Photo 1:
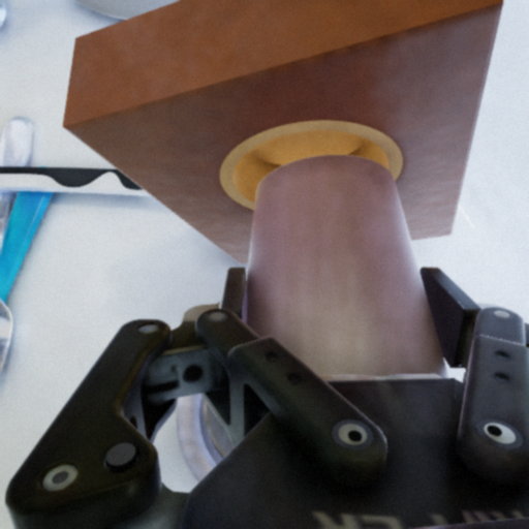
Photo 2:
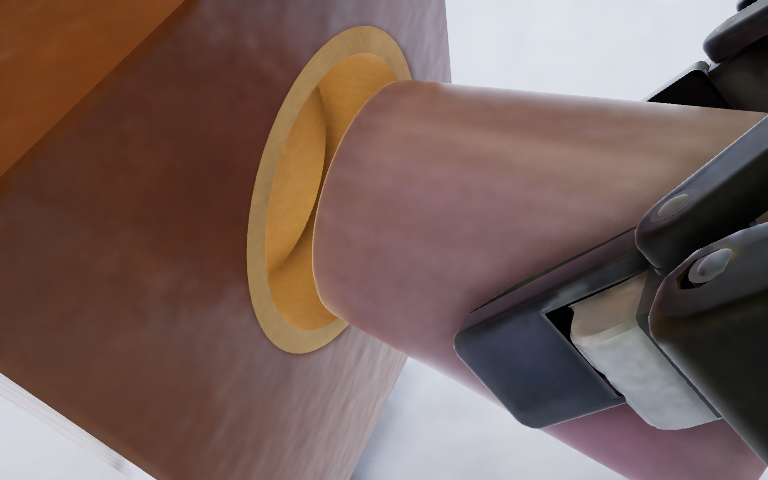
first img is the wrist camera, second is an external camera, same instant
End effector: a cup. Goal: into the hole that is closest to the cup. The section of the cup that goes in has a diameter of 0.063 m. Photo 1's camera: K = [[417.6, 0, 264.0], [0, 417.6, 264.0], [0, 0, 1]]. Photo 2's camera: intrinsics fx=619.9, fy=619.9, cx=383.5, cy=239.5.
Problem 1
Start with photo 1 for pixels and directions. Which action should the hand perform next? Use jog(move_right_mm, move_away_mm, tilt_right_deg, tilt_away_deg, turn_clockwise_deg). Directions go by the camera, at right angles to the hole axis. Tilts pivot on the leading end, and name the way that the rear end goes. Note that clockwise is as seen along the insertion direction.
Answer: jog(-5.4, -4.0, 1, -3, 0)
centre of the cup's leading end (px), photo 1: [323, 187]
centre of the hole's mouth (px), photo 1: [309, 178]
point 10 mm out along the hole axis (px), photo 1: [311, 199]
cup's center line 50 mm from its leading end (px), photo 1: [331, 305]
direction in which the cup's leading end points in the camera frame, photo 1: [-0.03, -0.96, 0.27]
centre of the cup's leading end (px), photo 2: [372, 199]
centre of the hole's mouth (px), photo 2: [348, 197]
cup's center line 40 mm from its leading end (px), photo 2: [537, 251]
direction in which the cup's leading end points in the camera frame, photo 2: [-0.89, -0.30, 0.34]
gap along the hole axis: 2.8 mm
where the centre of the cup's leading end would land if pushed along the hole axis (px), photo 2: [361, 196]
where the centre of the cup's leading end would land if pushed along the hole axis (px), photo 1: [322, 181]
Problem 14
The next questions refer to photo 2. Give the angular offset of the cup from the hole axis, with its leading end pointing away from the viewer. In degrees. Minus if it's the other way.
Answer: -1
